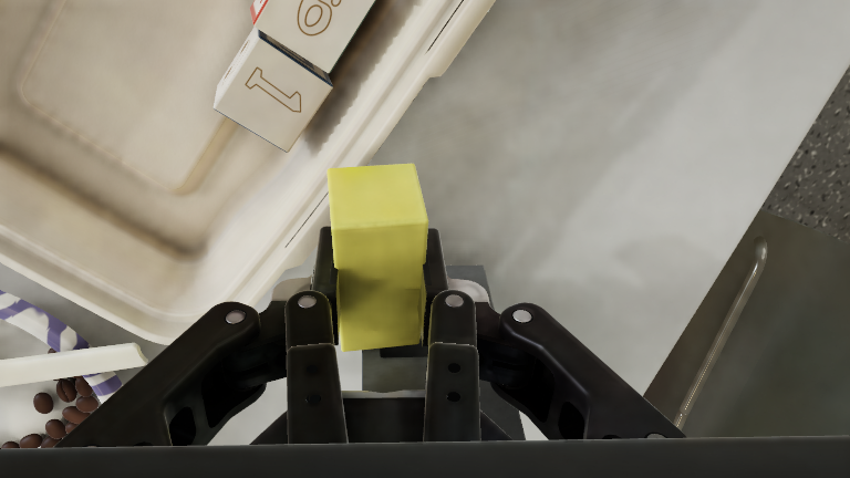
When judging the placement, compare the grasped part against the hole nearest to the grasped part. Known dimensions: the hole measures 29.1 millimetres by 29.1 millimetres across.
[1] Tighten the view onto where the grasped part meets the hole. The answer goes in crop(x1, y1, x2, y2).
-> crop(220, 90, 520, 390)
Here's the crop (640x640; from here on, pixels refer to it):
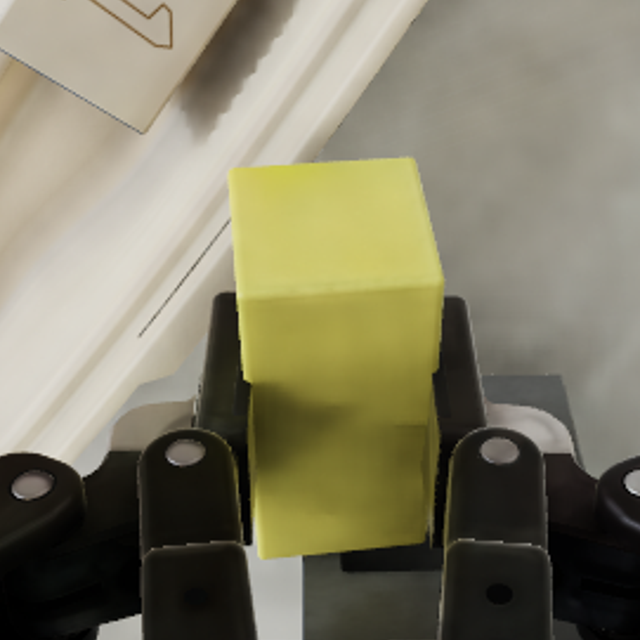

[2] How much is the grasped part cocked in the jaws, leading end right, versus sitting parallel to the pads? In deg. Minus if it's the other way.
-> +2

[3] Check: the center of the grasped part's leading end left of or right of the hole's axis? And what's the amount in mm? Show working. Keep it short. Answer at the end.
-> Leading end at [334, 487], hole at [423, 506]
Gap along the axis ≈ 2.5 mm
Pushed straight in, it lands at [334, 497]
Its miss has a component of 89.4 px left
Scale that way ≈ 5.77 px/mm
Offset = 89.4 / 5.77 = 15.5 mm
So: Left, 15.5 mm

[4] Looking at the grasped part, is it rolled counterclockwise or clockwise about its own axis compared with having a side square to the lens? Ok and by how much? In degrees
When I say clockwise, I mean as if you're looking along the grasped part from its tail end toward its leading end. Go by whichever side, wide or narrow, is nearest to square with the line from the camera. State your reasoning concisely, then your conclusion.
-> Across its leading end, its midline runs from [253, 495] to [414, 479]
Square to the camera, that would run from [253, 489] to [414, 486]
So it's rolled about 6° counterclockwise
So: Counterclockwise, 6°

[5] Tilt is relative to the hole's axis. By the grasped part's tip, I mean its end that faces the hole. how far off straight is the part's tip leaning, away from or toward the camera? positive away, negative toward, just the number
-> +7°

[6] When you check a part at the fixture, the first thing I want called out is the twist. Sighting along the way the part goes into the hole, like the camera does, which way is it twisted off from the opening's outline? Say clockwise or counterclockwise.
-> counterclockwise

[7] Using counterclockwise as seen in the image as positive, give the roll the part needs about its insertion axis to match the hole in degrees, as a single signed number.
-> -5

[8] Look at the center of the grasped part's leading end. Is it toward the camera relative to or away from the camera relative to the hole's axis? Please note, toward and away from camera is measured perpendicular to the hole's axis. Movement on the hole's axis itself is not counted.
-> Away

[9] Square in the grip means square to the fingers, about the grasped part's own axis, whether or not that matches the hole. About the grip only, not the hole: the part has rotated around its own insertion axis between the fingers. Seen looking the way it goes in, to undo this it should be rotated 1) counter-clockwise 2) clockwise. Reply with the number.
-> 2

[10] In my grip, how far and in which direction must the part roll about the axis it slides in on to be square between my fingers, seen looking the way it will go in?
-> 6° clockwise
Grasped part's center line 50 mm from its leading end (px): [332, 274]
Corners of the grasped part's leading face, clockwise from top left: [248, 433], [402, 419], [426, 545], [258, 563]
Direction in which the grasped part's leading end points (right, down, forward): [-0.05, 0.71, 0.70]
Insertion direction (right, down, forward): [-0.06, 0.79, 0.61]
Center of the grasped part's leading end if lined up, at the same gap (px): [424, 496]
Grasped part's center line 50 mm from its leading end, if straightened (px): [336, 249]
